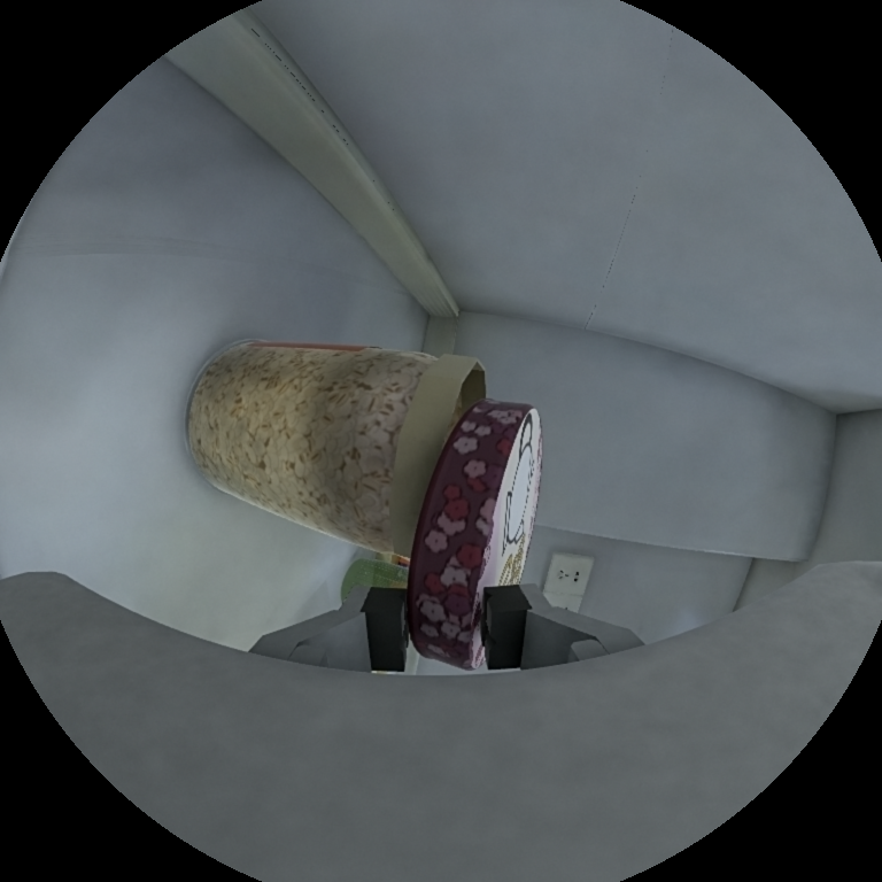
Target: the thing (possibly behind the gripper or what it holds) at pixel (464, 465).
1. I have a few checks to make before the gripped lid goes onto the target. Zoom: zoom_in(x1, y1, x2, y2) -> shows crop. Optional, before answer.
zoom_in(140, 330, 670, 860)
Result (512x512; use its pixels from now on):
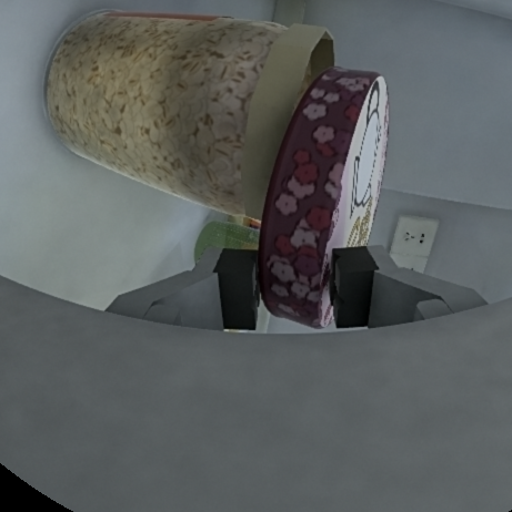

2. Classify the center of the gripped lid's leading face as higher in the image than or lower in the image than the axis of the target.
Lower

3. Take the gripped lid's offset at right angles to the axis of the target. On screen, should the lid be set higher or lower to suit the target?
higher

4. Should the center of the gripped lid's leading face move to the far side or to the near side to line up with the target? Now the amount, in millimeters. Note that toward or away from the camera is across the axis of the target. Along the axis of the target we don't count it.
Hard to tell from this view: somewhere between 11 mm to the far side and 23 mm to the far side. I'd look again from closer, or from another side.

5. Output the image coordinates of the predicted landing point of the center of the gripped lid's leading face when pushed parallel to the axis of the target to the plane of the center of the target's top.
(294, 188)

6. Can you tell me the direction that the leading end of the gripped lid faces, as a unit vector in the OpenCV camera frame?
[-0.90, -0.12, 0.41]

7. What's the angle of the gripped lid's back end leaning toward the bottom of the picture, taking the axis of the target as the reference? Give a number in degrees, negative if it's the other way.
-1

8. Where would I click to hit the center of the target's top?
(313, 131)

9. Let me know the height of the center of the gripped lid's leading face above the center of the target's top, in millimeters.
11 mm

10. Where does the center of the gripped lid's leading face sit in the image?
(320, 194)

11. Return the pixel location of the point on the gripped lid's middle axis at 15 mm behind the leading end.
(356, 202)

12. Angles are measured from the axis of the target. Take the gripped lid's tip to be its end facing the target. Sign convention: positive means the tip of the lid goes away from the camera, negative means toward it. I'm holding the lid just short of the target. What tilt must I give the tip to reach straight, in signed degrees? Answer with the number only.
-10
